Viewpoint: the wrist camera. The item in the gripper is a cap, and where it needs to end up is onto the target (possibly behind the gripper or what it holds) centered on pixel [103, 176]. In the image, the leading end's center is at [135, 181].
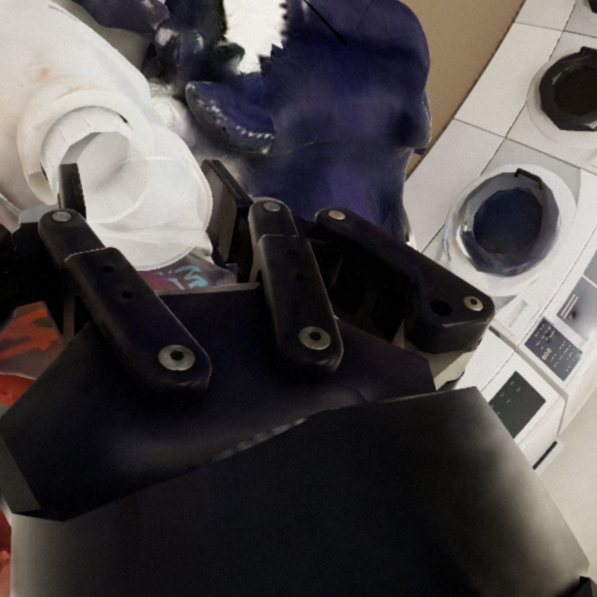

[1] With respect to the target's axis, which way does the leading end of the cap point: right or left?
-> right
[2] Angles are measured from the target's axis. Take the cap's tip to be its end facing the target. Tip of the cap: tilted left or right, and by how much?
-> Right by 6°
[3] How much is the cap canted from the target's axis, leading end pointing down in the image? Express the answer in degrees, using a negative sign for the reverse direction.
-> -4
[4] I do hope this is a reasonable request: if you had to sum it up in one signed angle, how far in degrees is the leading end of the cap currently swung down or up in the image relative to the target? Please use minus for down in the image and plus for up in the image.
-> +4°
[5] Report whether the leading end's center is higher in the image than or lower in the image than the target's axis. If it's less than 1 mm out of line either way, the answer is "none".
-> none
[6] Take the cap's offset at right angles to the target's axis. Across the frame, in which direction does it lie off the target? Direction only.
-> right
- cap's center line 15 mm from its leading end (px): [142, 200]
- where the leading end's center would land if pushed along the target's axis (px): [129, 173]
